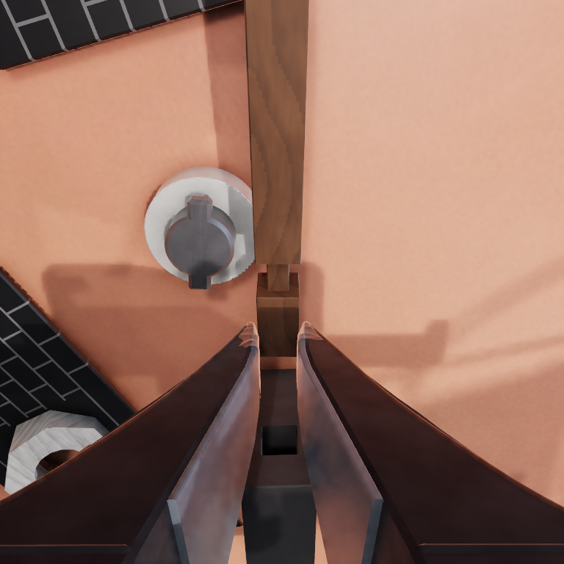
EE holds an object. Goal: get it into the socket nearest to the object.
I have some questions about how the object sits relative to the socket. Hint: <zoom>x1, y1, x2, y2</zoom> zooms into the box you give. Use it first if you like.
<zoom>150, 250, 440, 540</zoom>
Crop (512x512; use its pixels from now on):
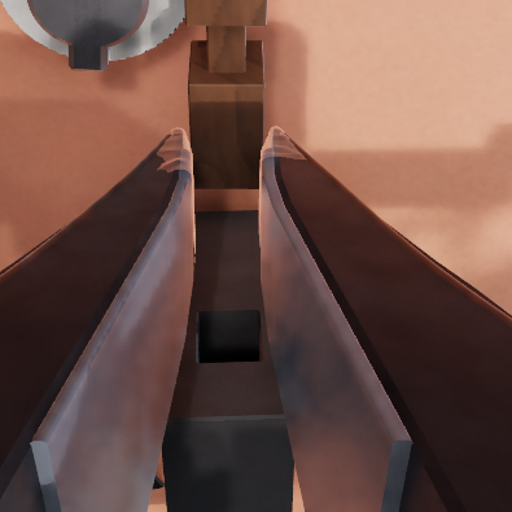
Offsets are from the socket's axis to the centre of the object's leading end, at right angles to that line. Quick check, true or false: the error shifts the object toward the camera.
False
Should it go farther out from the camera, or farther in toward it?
Farther in toward the camera, 1.6 mm.
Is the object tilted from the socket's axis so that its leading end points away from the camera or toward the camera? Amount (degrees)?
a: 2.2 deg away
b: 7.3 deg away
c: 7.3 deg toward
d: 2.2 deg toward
b
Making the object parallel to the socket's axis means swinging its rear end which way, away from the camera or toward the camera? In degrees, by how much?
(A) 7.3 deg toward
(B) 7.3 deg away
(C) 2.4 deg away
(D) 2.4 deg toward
B
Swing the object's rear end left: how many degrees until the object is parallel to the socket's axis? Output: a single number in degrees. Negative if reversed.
+0.6
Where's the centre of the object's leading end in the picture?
(227, 165)
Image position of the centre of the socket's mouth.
(228, 335)
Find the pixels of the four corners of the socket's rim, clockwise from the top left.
(196, 311), (259, 309), (263, 361), (196, 363)
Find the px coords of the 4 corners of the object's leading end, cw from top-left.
(194, 142), (259, 142), (261, 190), (191, 190)
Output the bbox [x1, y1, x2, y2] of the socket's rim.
[196, 309, 263, 363]
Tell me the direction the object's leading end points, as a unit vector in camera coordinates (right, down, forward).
[0.00, 0.79, 0.61]
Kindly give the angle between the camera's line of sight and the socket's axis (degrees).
41.4
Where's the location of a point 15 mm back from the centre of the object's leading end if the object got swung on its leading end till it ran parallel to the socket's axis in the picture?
(225, 79)
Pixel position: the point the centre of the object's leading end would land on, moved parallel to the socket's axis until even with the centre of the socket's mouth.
(230, 328)
